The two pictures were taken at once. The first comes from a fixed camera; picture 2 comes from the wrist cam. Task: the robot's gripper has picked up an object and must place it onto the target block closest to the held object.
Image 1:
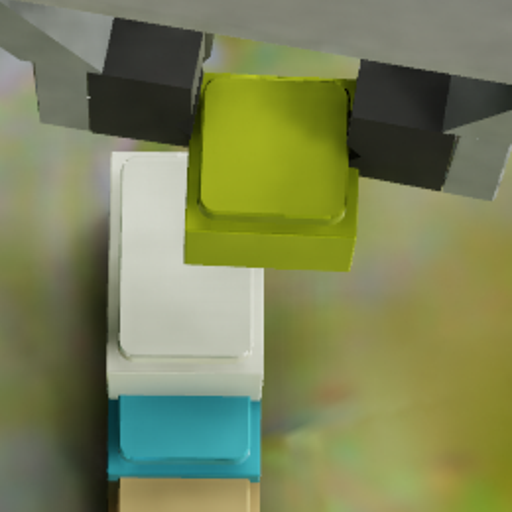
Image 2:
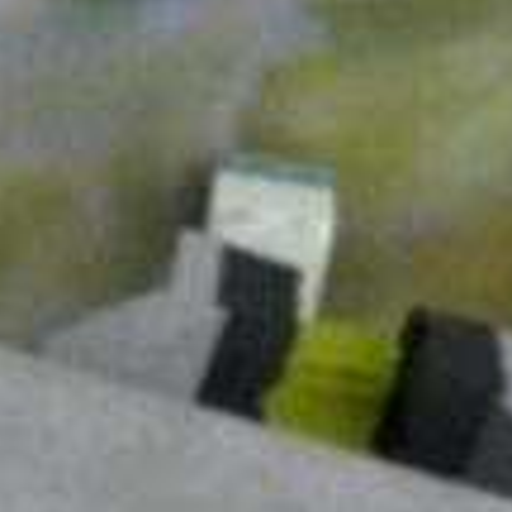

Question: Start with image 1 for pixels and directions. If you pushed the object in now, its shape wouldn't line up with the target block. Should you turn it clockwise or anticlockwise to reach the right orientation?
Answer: Turn it anticlockwise.

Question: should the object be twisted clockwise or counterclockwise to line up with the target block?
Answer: counterclockwise

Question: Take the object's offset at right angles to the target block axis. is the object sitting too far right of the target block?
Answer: yes

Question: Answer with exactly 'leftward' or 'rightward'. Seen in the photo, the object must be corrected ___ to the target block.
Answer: leftward

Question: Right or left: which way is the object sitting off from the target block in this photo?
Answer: right

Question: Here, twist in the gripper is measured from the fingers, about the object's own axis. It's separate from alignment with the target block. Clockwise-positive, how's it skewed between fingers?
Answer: -8°

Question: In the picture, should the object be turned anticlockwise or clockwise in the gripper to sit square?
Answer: clockwise

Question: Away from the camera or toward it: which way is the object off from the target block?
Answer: away

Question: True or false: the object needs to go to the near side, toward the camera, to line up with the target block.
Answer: True
